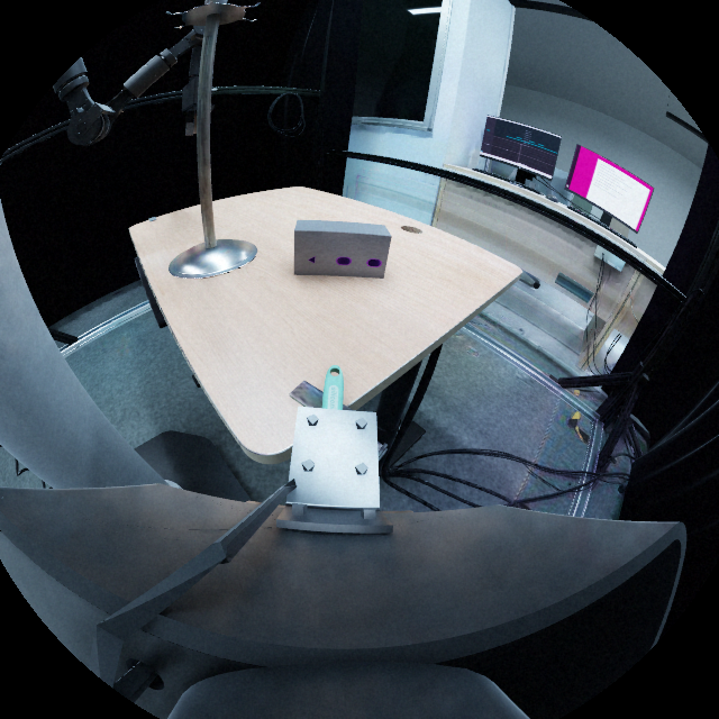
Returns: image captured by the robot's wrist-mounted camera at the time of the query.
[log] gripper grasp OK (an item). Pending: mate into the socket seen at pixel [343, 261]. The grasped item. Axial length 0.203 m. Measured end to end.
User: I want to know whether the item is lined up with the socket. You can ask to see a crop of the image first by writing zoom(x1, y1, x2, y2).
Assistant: zoom(210, 230, 430, 450)
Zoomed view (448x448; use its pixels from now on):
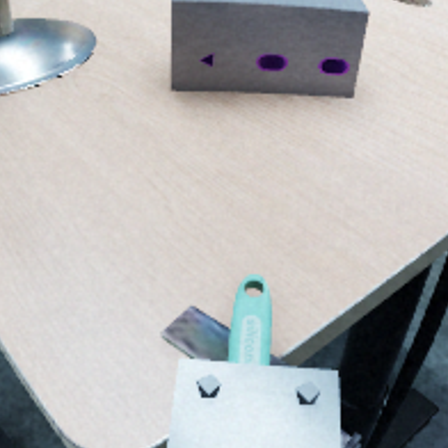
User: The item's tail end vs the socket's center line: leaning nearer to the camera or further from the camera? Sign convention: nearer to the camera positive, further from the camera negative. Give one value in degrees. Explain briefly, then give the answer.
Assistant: Leading end at (254, 275)
30 mm back along its center line: (250, 343)
If it were straight, that would be at (259, 336)
The difference has a component of 6.9 px further from the camera
At about 1.76 px/mm, that's 6.9 / 1.76 = 3.9 mm
Its tail end leans asin(3.9 / 30) = 7° that way, so its leading end points nearer to the camera
Answer: -7
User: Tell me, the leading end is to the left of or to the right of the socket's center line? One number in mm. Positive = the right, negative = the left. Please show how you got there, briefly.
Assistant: Leading end at (254, 275), socket at (272, 62)
Gap along the axis ≈ 184.2 mm
Pushed straight in, it lands at (241, 69)
Its miss has a component of 31.3 px to the left
Scale that way ≈ 1.57 px/mm
Offset = 31.3 / 1.57 = 19.9 mm
Answer: -19.9
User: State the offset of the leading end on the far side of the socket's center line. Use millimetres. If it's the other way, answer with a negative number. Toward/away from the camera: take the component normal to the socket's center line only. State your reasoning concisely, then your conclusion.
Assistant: Leading end at (254, 275), socket at (272, 62)
Gap along the axis ≈ 184.2 mm
Pushed straight in, it lands at (241, 69)
Its miss has a component of 2.9 px further from the camera
Scale that way ≈ 1.4 px/mm
Offset = 2.9 / 1.4 = 2.1 mm
Answer: 2.1
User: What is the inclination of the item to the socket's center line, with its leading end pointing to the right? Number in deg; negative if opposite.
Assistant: 7
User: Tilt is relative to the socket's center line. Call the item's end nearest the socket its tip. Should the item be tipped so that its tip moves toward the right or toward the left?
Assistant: Its tip should move toward the left.
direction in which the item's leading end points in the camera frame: [0.01, -0.79, 0.61]
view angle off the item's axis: 54 degrees
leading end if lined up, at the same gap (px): (305, 265)
